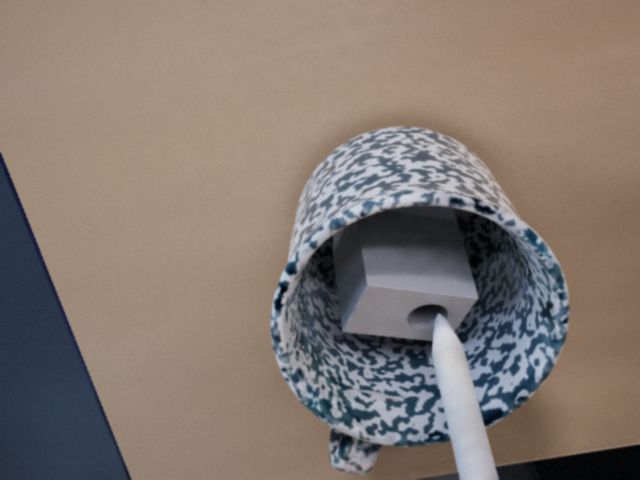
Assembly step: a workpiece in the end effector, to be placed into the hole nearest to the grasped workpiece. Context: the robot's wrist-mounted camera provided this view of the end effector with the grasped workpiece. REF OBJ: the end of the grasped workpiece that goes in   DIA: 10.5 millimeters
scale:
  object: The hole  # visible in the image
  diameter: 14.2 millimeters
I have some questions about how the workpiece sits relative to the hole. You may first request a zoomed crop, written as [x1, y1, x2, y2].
[340, 260, 520, 440]
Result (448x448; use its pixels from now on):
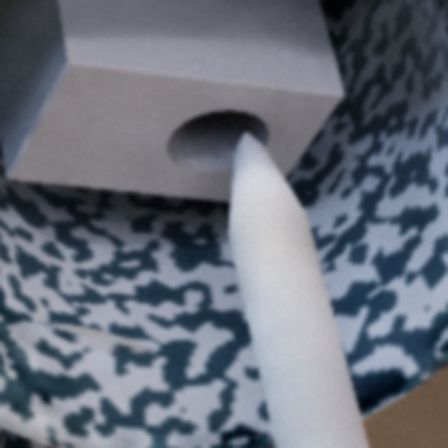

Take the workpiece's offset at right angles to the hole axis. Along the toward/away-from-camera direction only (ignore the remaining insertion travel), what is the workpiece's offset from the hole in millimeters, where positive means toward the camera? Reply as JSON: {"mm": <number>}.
{"mm": 1.6}

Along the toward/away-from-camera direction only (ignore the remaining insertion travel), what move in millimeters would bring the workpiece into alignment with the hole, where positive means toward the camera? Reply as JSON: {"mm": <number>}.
{"mm": -1.6}

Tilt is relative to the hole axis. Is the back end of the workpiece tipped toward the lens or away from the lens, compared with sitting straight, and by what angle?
Toward the lens, 6°

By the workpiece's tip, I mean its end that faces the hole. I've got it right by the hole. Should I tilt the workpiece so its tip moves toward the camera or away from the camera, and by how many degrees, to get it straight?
Tip toward the camera, 6°

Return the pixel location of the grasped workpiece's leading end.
[246, 135]

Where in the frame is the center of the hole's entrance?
[218, 141]

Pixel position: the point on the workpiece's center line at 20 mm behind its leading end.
[274, 251]

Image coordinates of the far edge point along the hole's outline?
[224, 170]

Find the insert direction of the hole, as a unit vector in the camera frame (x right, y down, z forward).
[-0.08, -0.74, 0.66]

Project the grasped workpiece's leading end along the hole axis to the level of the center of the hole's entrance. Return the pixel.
[244, 129]
